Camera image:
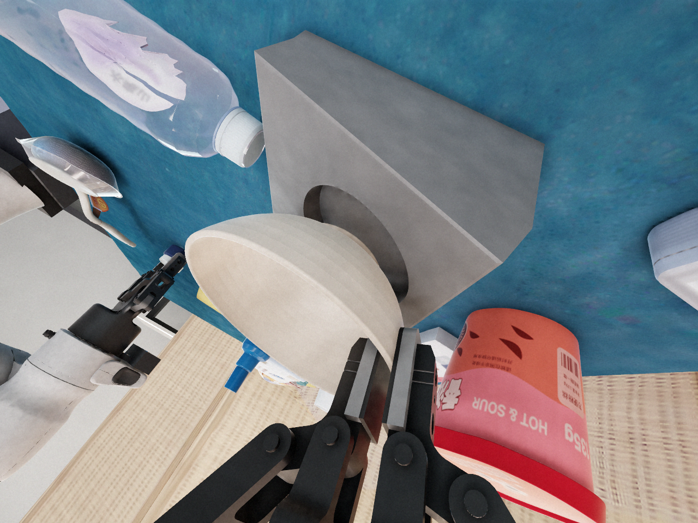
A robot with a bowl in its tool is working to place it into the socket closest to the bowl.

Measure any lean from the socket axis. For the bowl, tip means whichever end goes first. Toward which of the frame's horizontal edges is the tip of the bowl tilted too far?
Toward the top edge
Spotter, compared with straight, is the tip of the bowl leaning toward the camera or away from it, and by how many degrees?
Away from the camera, 12°
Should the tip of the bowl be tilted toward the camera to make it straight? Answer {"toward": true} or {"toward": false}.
{"toward": true}
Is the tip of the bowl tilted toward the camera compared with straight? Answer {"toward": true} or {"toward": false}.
{"toward": false}
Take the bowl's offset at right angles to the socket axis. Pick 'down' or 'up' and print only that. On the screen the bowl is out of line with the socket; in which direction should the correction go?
up
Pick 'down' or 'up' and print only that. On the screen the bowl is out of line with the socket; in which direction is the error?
down
